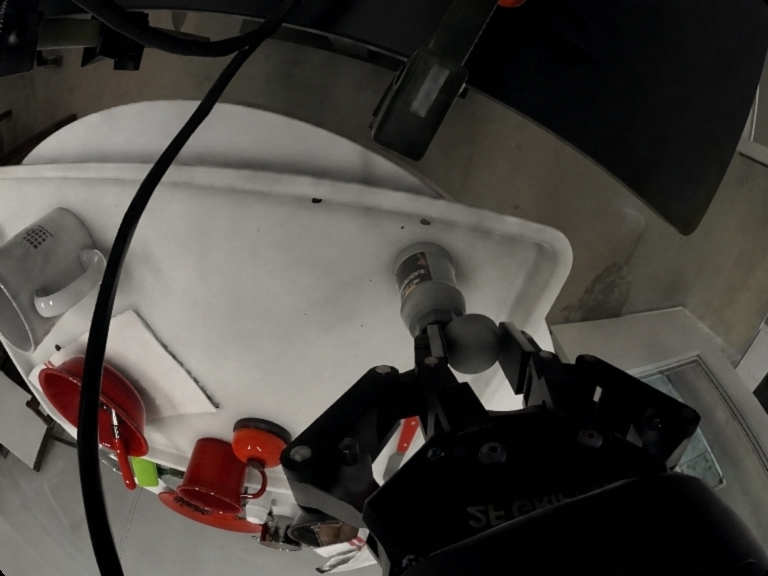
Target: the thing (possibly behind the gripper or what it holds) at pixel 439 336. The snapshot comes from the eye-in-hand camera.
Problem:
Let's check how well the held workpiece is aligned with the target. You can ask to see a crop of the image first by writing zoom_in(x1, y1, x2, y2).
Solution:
zoom_in(380, 240, 560, 420)
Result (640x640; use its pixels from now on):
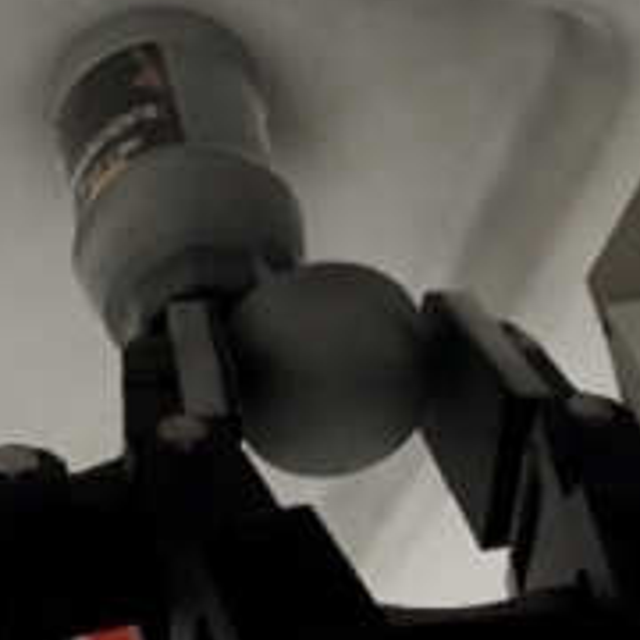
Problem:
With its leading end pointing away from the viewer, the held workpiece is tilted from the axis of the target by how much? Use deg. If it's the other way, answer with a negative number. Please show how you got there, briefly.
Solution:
Leading end at (322, 358)
10 mm back along its center line: (334, 396)
If it were straight, that would be at (338, 408)
The difference has a component of 10.8 px toward the viewer
At about 4.81 px/mm, that's 10.8 / 4.81 = 2.2 mm
Its back end leans asin(2.2 / 10) = 13° that way, so its leading end points away from the viewer
So: 13
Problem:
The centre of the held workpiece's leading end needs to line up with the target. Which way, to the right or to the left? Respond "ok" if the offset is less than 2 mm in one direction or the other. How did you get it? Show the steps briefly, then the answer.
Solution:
Leading end at (322, 358), target at (212, 342)
Gap along the axis ≈ 8.7 mm
Pushed straight on, it lands at (308, 318)
Its miss has a component of 98.7 px to the right
Scale that way ≈ 6.71 px/mm
Offset = 98.7 / 6.71 = 14.7 mm
So: left
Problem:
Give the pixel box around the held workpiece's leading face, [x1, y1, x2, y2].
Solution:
[215, 261, 426, 446]
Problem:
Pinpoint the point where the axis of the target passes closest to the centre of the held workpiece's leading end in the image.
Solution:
(222, 383)
